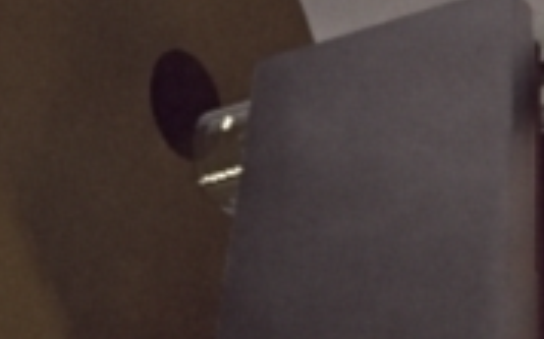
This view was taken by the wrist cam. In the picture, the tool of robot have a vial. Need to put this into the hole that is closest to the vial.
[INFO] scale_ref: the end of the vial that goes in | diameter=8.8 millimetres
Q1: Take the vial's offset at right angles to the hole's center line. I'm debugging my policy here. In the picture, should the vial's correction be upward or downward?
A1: Upward
